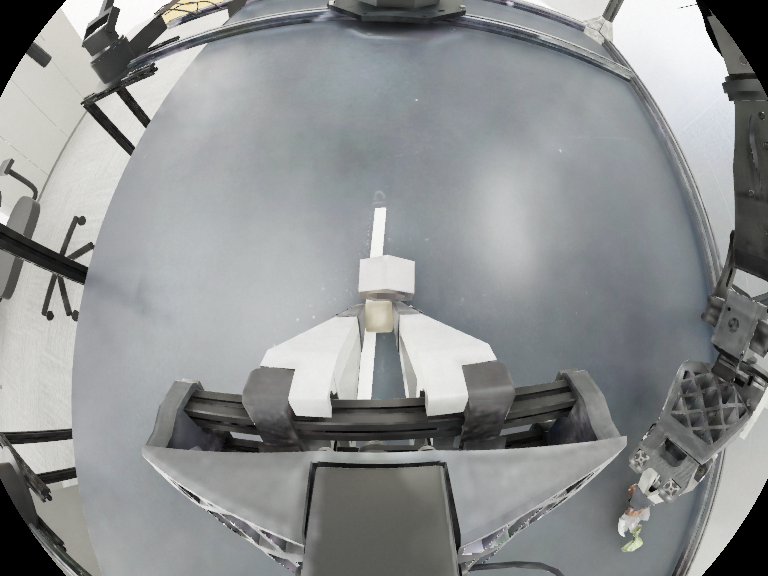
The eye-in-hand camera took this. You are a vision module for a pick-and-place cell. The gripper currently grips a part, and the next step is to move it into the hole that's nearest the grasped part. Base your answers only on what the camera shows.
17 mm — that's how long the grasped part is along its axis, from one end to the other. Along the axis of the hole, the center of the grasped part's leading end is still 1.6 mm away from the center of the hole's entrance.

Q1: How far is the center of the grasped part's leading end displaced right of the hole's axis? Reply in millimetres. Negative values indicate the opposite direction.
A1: -4
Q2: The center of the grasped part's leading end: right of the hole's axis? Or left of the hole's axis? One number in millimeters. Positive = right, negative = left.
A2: -4
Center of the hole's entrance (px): [386, 296]
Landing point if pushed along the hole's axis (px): [378, 299]
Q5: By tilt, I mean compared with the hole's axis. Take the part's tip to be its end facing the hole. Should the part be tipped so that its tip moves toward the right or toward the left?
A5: Its tip should move toward the right.
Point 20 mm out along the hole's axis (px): [384, 333]
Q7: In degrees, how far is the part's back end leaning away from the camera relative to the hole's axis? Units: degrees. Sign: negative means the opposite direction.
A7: 0
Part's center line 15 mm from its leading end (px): [379, 328]
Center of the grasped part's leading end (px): [378, 301]
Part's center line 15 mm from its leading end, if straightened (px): [377, 328]
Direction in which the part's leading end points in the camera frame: [-0.03, -0.97, 0.25]
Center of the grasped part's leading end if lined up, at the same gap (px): [386, 299]
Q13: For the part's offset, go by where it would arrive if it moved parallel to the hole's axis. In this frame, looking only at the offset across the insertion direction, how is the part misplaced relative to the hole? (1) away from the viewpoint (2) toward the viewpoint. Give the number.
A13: 1
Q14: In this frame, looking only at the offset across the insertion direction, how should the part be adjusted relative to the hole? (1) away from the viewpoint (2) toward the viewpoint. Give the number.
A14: 2
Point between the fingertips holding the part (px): [378, 307]
